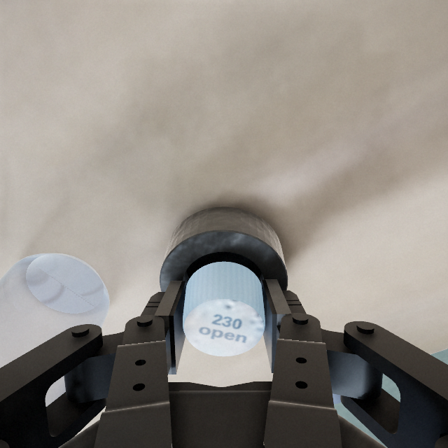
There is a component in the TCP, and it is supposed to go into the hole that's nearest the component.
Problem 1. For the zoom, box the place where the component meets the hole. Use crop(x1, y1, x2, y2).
crop(140, 210, 290, 360)
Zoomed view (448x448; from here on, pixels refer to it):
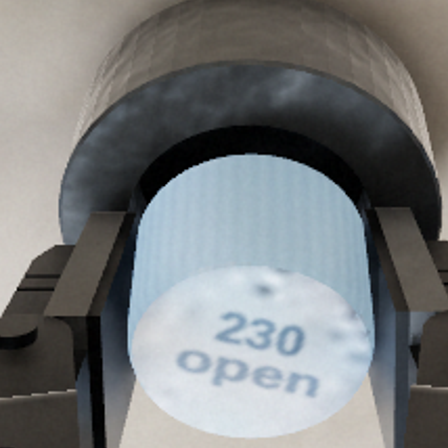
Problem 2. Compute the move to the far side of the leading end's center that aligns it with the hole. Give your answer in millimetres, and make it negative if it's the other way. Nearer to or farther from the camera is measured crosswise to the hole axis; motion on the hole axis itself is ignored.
-2.2
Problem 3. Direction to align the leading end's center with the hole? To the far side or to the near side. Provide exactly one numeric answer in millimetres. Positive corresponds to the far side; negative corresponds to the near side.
-2.2
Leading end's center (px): (251, 243)
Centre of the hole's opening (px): (249, 226)
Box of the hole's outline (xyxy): [127, 125, 372, 317]
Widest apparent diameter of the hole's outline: 245 px
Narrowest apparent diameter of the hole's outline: 192 px
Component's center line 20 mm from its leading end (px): (250, 344)
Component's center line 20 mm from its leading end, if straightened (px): (249, 343)
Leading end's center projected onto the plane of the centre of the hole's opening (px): (251, 238)
